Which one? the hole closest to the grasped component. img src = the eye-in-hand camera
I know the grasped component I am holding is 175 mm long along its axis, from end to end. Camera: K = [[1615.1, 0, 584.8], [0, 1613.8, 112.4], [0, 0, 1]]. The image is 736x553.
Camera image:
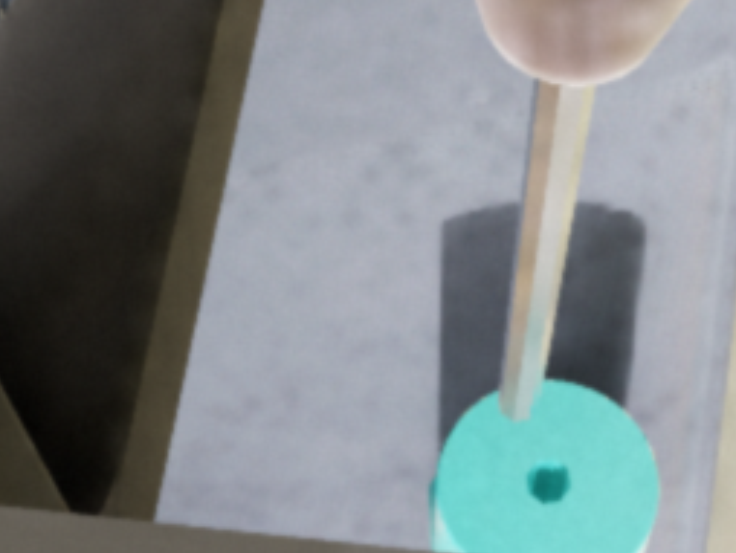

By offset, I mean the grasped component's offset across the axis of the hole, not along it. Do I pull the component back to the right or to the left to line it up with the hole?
right

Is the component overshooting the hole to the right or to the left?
left

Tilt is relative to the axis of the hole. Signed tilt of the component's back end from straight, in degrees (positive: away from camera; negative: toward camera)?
-4°

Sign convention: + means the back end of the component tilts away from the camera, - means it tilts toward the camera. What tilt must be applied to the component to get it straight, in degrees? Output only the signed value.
+4

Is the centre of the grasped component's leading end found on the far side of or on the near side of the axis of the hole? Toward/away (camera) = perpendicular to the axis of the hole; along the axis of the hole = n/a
near side

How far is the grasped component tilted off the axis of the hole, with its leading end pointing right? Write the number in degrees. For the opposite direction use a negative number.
-1

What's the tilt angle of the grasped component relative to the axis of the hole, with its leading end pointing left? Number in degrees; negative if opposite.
1
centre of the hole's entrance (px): [548, 481]
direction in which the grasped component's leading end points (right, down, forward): [-0.09, 0.51, 0.85]
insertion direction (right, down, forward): [-0.08, 0.57, 0.82]
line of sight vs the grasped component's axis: 21°
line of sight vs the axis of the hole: 22°
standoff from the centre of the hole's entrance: 27 mm
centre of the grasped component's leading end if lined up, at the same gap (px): [562, 399]
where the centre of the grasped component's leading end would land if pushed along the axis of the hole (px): [508, 486]
